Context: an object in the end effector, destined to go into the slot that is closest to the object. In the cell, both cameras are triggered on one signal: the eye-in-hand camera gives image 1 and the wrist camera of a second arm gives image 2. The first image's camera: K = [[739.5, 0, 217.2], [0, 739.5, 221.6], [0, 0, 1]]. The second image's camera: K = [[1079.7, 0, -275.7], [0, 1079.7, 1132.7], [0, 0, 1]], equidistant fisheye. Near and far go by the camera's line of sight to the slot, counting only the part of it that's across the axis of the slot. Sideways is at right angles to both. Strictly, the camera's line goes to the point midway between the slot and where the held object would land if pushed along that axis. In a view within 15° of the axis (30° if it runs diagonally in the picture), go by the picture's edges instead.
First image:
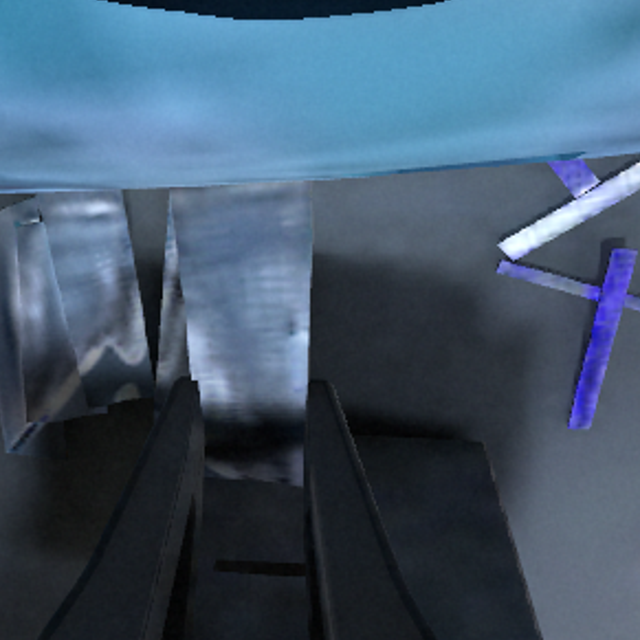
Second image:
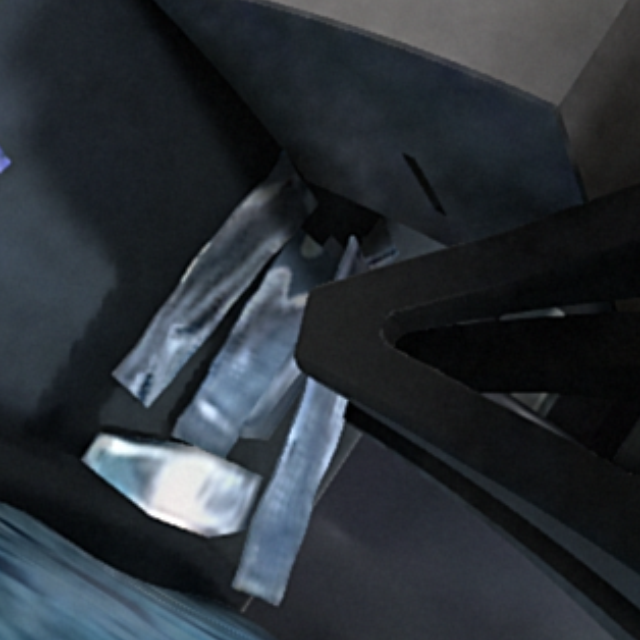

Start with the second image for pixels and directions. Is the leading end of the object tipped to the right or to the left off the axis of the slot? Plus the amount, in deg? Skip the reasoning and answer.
14° left

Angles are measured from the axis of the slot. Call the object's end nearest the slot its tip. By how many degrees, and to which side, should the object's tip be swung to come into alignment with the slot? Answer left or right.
14 degrees, right

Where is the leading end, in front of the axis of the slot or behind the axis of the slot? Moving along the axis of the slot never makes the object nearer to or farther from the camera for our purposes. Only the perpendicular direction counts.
behind

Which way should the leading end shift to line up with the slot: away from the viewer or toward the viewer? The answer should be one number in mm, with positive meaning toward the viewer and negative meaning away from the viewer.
2.3

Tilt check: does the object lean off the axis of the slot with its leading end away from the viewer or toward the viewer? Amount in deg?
9° away
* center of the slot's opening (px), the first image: [265, 568]
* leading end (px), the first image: [254, 481]
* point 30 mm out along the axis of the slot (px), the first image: [262, 429]
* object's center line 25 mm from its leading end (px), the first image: [249, 389]
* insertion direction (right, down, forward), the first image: [0.04, 0.91, 0.42]
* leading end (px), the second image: [369, 262]
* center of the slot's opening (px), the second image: [425, 185]
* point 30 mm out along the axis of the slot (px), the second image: [336, 316]
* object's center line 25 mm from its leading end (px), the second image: [329, 389]
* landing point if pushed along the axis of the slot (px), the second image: [420, 186]
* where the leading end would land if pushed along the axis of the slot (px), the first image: [256, 559]
